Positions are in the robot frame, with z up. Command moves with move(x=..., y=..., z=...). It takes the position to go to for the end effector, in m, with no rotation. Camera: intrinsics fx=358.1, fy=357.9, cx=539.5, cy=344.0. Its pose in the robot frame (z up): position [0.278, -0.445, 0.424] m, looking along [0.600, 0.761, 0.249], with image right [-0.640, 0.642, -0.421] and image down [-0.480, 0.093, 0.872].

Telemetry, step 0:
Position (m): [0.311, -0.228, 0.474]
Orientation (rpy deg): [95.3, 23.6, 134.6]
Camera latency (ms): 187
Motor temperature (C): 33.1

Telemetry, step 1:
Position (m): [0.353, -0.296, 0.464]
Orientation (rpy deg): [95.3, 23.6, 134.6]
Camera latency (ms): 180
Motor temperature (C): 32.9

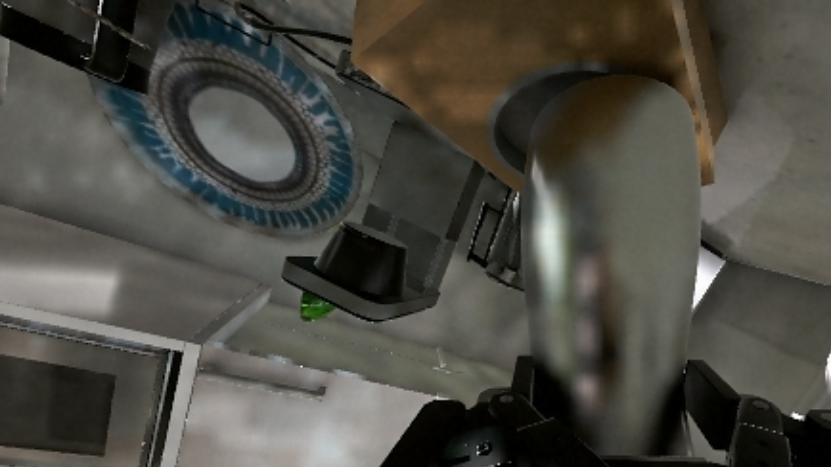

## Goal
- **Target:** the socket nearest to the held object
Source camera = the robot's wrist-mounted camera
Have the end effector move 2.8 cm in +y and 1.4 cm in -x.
move(x=0.339, y=-0.268, z=0.464)
